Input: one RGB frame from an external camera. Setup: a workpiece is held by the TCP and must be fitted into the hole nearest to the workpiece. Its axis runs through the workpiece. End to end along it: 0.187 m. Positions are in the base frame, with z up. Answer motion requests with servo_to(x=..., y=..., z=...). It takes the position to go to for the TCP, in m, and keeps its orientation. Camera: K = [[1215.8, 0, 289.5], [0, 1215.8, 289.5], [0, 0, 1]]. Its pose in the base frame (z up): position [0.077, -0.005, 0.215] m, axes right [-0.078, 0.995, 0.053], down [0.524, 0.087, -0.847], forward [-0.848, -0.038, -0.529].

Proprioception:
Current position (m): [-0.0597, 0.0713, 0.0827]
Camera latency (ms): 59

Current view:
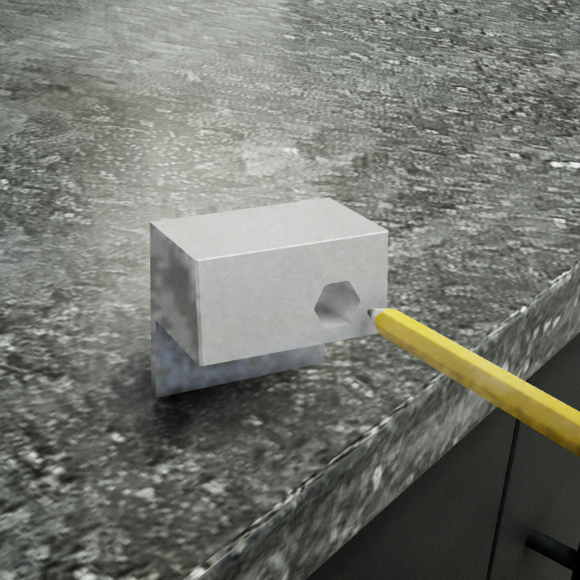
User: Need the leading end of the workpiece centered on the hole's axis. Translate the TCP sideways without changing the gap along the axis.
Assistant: servo_to(x=-0.0563, y=0.0636, z=0.0854)
